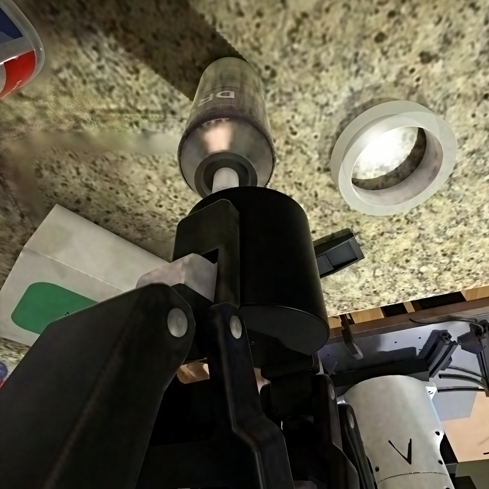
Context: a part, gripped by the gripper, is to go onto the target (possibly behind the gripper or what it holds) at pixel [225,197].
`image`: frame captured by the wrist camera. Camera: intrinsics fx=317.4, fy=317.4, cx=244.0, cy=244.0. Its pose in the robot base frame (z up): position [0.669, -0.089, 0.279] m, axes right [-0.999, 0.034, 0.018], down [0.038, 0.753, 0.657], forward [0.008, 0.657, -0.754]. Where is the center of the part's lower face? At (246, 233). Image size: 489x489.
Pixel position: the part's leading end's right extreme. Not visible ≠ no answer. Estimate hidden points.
(307, 233)
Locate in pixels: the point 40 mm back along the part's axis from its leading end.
(250, 322)
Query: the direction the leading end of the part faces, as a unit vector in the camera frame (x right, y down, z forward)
[-0.03, -0.78, 0.63]
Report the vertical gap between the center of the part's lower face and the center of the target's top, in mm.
16.6 mm
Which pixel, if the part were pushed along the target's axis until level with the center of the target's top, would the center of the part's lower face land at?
(245, 210)
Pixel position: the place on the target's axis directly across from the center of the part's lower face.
(224, 220)
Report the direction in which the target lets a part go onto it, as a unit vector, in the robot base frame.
[0.00, 0.00, -1.00]
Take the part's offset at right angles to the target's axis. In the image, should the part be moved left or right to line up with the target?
Left
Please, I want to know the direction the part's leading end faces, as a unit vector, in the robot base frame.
[0.00, -0.17, -0.99]
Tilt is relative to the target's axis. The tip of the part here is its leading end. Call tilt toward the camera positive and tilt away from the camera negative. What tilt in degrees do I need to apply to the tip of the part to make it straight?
-10°
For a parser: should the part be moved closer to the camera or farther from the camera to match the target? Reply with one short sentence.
It should be moved closer to the camera.
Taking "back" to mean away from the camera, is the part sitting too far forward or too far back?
too far back
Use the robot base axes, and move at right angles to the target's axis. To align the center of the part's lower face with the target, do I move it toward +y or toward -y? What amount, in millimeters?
-y, 7.1 mm
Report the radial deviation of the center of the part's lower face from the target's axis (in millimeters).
11.4 mm
